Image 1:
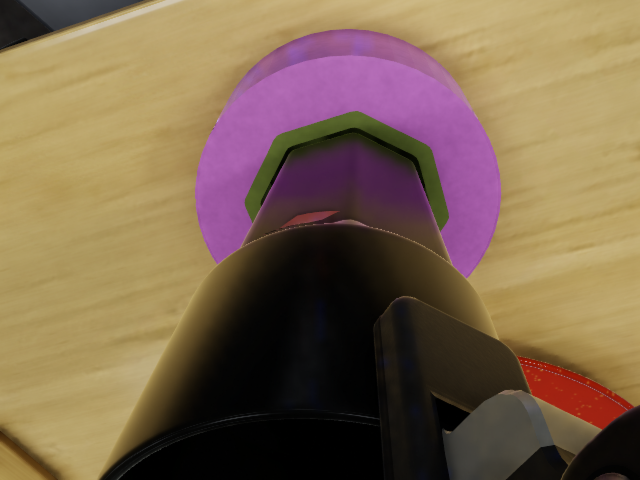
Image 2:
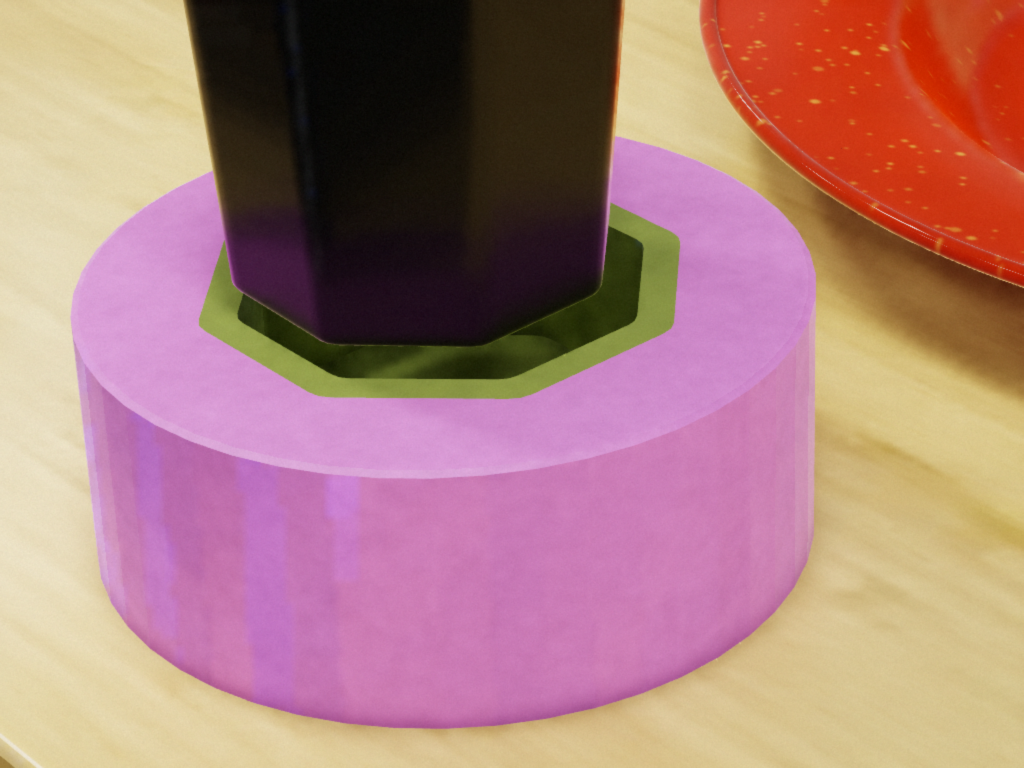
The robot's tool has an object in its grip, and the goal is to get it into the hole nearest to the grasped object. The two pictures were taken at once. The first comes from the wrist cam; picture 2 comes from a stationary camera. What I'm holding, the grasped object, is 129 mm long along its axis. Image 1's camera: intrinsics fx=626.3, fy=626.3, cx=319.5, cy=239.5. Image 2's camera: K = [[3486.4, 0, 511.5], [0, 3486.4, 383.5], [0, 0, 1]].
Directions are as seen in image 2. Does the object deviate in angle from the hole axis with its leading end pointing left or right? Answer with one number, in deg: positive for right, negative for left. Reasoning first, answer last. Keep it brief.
Leading end at (423, 255)
30 mm back along its center line: (414, 59)
If it were straight, that would be at (411, 56)
The difference has a component of 1.9 px right
At about 7.51 px/mm, that's 1.9 / 7.51 = 0.3 mm
Its tail end leans asin(0.3 / 30) = 1° that way, so its leading end points left
Answer: -1

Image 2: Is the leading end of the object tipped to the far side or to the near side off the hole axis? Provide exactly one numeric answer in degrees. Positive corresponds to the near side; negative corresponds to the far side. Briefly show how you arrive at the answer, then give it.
If it were straight, the object would be seen about 62° from end-on
It's seen about 60° from end-on
Its tail end leans 62 - 60 = 2° to the near side, so its leading end points to the far side
Answer: -2

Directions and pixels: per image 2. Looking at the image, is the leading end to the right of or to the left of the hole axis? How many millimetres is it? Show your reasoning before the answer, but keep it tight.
Leading end at (423, 255), hole at (443, 280)
Gap along the axis ≈ 4.6 mm
Pushed straight in, it lands at (424, 284)
Its miss has a component of 18.6 px left
Scale that way ≈ 7.23 px/mm
Offset = 18.6 / 7.23 = 2.6 mm
Answer: left, 2.6 mm
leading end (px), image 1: (346, 209)
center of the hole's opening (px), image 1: (346, 210)
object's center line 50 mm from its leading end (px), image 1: (340, 295)
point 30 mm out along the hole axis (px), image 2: (432, 83)
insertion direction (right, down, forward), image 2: [0.04, 0.87, 0.50]
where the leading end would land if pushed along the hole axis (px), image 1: (346, 202)

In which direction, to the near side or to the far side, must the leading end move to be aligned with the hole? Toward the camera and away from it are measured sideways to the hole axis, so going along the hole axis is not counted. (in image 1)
far side

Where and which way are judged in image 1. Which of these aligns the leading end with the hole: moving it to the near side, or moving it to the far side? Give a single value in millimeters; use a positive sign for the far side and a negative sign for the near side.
2.8
